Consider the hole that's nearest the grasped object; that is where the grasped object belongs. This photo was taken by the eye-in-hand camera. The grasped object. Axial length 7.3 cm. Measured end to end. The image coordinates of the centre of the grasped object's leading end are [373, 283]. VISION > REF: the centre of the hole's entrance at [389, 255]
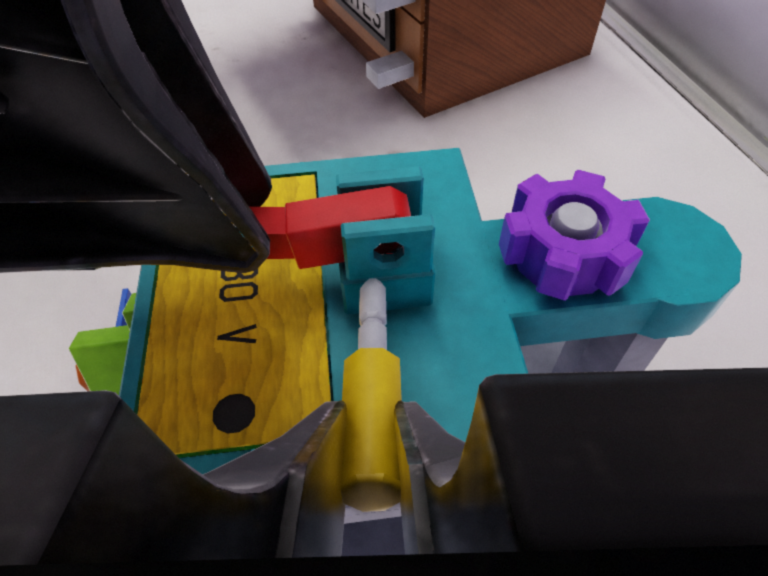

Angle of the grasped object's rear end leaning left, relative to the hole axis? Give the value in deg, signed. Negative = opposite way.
4.3

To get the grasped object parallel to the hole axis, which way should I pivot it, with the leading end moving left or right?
left

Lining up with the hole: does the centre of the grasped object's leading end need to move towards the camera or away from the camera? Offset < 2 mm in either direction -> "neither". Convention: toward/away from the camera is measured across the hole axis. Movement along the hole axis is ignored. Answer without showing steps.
towards

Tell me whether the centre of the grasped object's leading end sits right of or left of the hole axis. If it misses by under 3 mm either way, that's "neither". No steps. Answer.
left

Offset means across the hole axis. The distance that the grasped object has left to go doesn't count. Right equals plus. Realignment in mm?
6.3 mm

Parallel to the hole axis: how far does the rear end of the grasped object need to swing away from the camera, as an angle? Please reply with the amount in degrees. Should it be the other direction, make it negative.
12.9

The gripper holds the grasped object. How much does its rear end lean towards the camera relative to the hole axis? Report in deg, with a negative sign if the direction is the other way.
12.9

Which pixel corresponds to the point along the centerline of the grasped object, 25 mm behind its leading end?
[372, 341]

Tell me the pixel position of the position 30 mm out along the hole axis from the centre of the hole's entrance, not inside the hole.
[401, 338]

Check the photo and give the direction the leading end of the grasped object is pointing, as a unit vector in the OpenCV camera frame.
[-0.01, -0.66, 0.75]

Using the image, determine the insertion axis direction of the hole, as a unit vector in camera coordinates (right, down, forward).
[-0.10, -0.80, 0.59]

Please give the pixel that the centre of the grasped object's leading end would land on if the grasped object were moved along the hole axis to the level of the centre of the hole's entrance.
[372, 274]

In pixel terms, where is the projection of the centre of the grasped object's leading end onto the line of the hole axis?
[390, 264]
